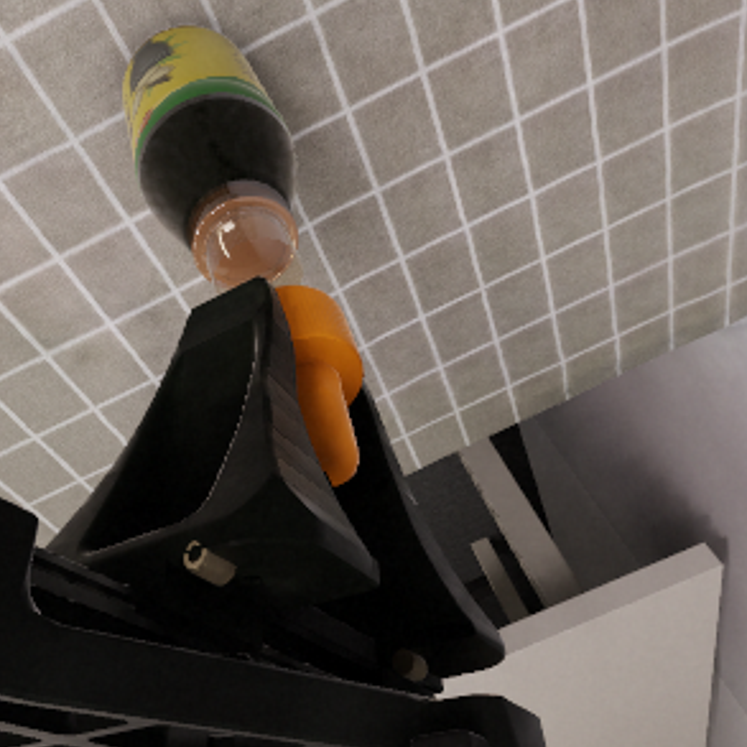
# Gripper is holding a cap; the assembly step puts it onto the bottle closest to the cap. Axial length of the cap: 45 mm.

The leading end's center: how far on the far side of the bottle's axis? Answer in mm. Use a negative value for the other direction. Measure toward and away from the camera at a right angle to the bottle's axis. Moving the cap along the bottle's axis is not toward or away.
-1.9

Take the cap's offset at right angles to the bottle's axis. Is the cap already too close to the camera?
Yes

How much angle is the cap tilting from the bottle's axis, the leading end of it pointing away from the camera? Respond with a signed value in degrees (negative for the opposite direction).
0

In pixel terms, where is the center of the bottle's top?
(248, 251)

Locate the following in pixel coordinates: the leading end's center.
(282, 337)

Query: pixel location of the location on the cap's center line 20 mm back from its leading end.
(304, 393)

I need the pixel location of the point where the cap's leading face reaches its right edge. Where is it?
(343, 314)

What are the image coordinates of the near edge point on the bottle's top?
(234, 214)

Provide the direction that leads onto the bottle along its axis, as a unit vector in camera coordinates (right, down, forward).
[-0.23, -0.62, 0.75]

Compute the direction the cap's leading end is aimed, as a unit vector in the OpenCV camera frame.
[-0.24, -0.62, 0.75]

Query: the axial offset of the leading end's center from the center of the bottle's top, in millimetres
43.4

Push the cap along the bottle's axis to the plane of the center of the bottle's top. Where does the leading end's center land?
(247, 245)

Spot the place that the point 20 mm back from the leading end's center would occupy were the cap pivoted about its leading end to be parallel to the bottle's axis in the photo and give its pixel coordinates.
(303, 392)

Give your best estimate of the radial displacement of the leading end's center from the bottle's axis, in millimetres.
1.9
